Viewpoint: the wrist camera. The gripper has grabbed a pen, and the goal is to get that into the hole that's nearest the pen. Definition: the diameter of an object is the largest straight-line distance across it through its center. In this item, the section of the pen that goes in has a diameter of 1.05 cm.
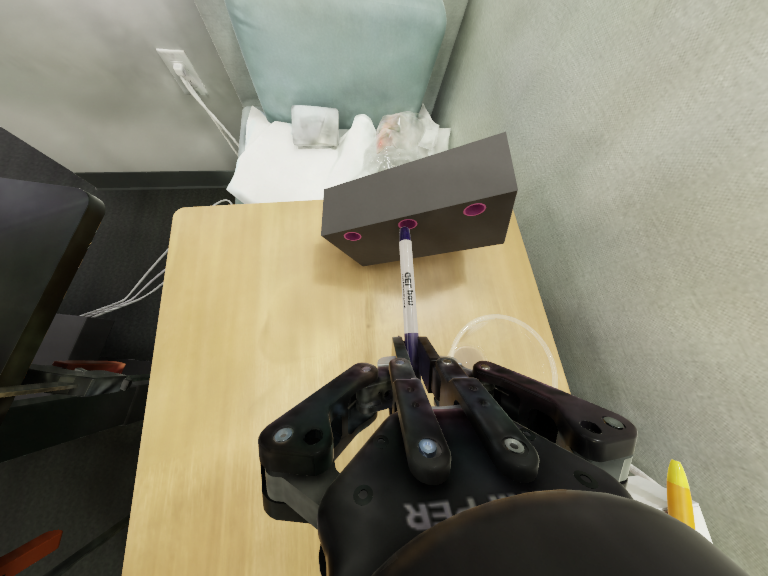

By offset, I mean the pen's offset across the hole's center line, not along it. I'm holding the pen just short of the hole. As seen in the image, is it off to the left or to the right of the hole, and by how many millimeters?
To the left, 3.1 mm
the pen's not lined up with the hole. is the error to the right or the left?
to the left
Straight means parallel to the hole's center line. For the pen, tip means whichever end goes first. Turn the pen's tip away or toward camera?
toward
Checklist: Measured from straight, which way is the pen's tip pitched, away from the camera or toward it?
The tip is pitched 2° away from the camera.
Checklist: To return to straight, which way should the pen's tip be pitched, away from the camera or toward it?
The tip should be pitched 2° toward the camera.
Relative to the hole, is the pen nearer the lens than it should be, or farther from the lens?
Nearer
